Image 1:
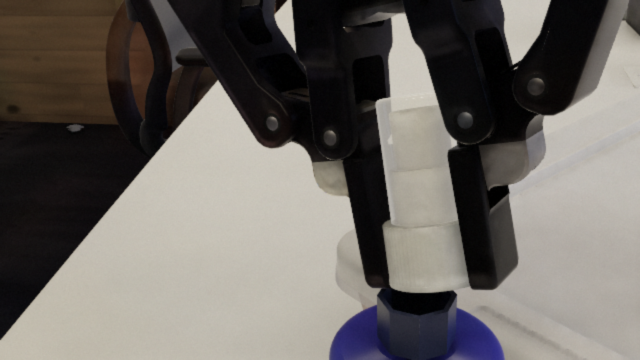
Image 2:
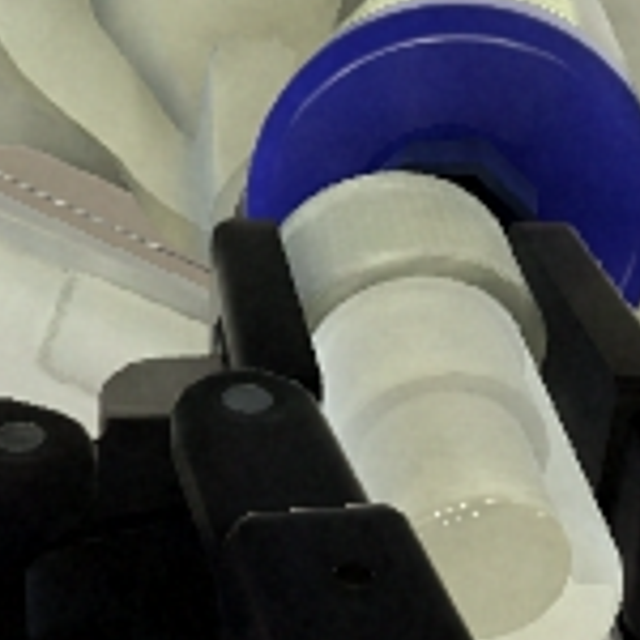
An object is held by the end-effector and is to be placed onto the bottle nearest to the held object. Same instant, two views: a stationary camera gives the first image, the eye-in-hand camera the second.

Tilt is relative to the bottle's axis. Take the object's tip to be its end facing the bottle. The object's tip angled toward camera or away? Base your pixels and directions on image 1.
toward
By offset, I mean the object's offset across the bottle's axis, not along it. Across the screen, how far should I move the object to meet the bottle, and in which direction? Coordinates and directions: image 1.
6.3 mm to the left
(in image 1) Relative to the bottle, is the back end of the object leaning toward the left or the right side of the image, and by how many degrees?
Toward the left side, 9 degrees
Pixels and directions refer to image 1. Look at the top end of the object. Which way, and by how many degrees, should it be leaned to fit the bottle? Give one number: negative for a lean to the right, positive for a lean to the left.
-9°
